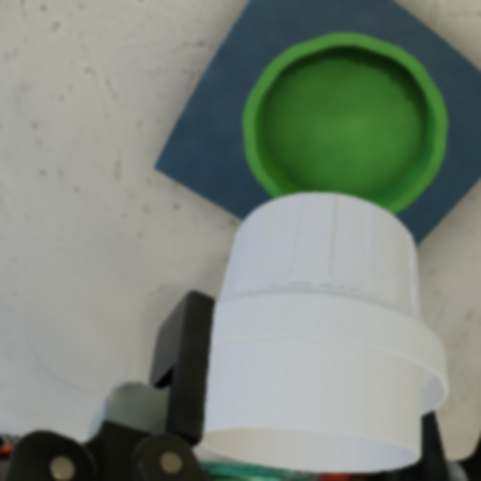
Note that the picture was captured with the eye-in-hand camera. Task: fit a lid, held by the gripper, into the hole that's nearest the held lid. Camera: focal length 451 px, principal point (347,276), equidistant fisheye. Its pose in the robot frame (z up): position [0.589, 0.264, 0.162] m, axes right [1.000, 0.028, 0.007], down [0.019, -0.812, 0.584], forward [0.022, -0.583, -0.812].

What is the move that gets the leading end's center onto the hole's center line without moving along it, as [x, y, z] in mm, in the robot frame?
[5.6, 31.6, 0.0]
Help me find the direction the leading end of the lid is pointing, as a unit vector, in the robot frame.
[0.05, 0.36, -0.93]
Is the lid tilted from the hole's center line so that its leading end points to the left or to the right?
right
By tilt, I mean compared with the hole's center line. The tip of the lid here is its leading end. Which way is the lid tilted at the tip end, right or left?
Right
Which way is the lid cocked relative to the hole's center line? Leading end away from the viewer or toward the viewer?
toward
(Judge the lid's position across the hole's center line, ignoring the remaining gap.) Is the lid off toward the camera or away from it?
away
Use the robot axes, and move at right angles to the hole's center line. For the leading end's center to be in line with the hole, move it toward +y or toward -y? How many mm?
31.6 mm +y
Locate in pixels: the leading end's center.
(325,252)
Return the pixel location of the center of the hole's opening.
(345,135)
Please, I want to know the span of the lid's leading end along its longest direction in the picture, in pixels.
178
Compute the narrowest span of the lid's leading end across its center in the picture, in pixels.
108
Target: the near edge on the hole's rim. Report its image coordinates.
(349,45)
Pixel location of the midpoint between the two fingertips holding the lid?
(305,336)
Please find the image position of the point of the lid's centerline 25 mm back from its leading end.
(319,320)
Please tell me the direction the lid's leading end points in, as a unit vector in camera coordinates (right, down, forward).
[0.05, -0.83, 0.55]
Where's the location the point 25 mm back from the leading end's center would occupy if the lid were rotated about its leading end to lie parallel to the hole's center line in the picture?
(322,300)
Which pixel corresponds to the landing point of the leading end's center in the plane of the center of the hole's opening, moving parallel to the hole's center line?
(327,217)
